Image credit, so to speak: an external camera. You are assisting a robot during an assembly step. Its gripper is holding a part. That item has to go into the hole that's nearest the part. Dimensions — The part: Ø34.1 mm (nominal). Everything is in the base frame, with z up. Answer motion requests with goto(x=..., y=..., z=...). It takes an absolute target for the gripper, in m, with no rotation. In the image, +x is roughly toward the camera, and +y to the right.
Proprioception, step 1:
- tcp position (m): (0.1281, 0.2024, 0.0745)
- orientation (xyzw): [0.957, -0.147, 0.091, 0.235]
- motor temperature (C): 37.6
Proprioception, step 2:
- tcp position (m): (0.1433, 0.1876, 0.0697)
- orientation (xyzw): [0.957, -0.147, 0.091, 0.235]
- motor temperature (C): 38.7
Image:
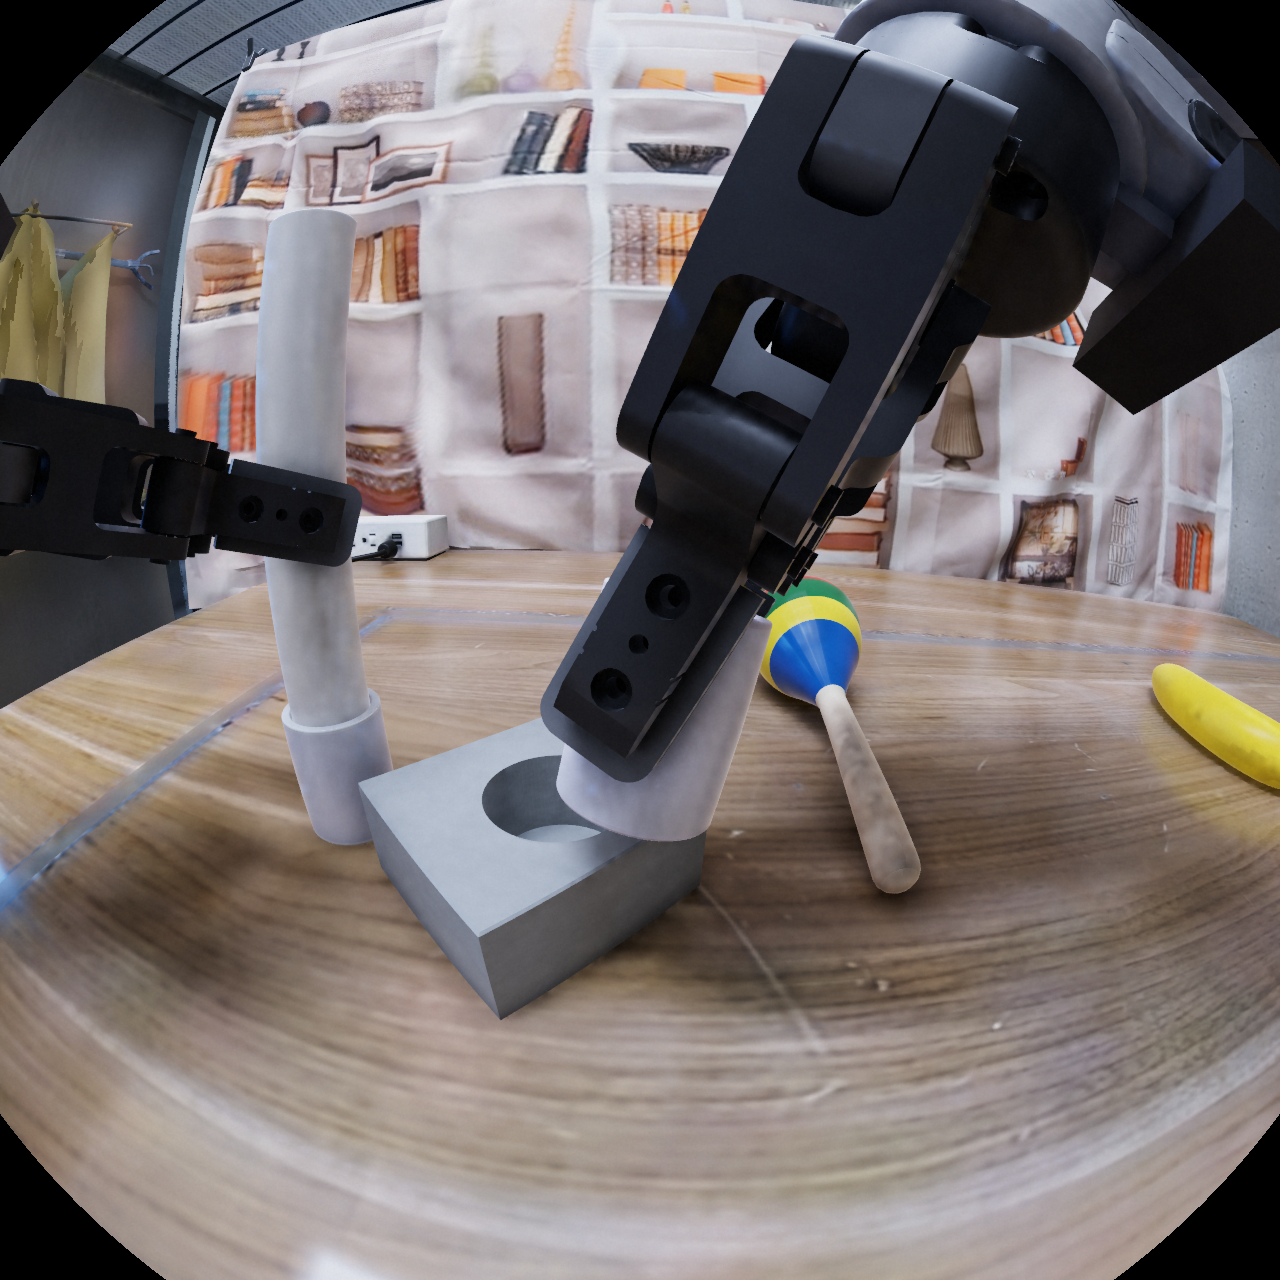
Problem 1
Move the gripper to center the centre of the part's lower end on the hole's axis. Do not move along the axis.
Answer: goto(x=0.1220, y=0.1660, z=0.0697)
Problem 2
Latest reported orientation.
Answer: [0.957, -0.147, 0.091, 0.235]
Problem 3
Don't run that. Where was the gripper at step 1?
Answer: (0.1281, 0.2024, 0.0745)
